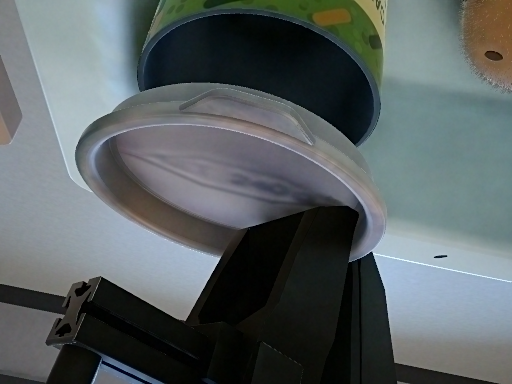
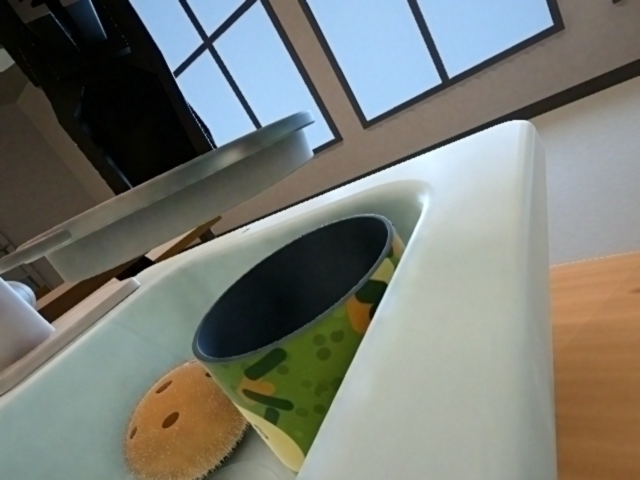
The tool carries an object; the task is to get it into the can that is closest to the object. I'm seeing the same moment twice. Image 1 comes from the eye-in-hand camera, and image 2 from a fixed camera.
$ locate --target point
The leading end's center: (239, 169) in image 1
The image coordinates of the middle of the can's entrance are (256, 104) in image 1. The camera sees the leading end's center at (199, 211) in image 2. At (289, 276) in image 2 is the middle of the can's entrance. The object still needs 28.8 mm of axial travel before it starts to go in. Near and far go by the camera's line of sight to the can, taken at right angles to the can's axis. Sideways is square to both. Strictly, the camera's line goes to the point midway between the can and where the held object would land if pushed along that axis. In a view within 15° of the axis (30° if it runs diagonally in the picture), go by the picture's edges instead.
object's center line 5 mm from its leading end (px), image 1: (233, 190)
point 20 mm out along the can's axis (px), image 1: (243, 168)
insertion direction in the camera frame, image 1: [0.16, -0.85, 0.50]
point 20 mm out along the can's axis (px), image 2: (250, 216)
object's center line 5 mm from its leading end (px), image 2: (188, 191)
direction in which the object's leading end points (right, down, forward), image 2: [0.42, 0.86, 0.28]
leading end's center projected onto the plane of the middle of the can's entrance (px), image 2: (267, 306)
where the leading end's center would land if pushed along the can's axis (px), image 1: (260, 70)

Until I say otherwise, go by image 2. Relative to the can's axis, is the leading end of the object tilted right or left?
left

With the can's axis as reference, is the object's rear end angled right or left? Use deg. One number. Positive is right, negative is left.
5

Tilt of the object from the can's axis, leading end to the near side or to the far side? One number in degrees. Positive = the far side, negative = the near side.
0

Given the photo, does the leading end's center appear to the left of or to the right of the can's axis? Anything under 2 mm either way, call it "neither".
left

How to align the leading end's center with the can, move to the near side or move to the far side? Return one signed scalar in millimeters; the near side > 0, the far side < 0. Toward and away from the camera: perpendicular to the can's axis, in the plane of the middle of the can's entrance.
-9.1

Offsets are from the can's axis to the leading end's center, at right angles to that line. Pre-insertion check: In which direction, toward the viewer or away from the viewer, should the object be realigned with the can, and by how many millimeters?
Away from the viewer, 9.1 mm

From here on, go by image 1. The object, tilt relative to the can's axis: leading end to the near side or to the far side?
near side

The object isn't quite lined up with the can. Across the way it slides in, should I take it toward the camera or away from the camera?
away
